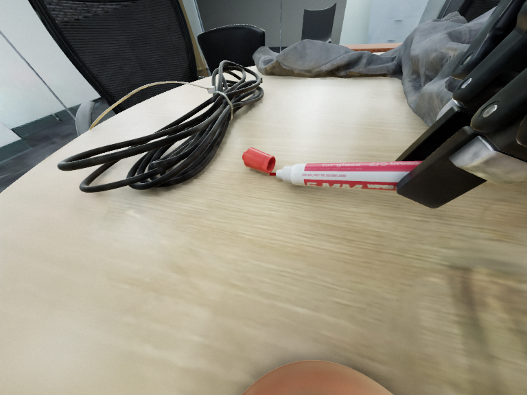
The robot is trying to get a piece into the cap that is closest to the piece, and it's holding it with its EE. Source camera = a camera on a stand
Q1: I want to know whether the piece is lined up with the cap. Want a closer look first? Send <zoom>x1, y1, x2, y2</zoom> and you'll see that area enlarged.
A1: <zoom>240, 120, 340, 220</zoom>
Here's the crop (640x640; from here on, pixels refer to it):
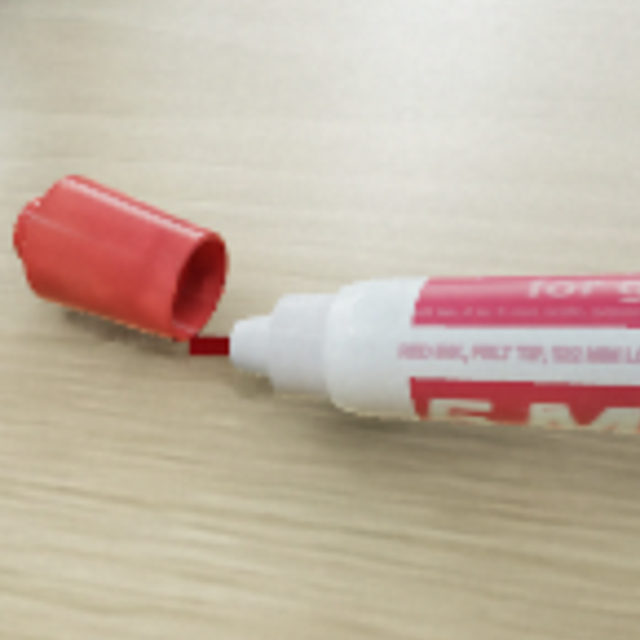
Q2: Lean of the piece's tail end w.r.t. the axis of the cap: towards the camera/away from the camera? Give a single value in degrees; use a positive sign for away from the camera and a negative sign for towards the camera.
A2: -2
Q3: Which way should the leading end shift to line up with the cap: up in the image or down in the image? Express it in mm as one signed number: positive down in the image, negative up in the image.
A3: -7.2
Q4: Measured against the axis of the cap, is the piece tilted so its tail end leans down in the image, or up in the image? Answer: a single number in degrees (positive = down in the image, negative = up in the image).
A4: -18
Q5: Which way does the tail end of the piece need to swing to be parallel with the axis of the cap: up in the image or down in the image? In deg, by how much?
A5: 18 deg down
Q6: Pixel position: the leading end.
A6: (192, 345)
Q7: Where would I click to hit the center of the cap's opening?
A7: (199, 288)
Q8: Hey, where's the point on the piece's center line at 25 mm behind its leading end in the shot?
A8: (378, 348)
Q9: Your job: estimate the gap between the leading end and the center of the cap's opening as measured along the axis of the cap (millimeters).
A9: 3.7
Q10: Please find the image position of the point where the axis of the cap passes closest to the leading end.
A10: (222, 297)
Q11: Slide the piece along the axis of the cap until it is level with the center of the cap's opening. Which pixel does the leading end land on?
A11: (169, 336)
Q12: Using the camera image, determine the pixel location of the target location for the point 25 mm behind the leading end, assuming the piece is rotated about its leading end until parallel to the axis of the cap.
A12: (365, 412)
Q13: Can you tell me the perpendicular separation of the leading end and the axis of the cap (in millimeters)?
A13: 8.0
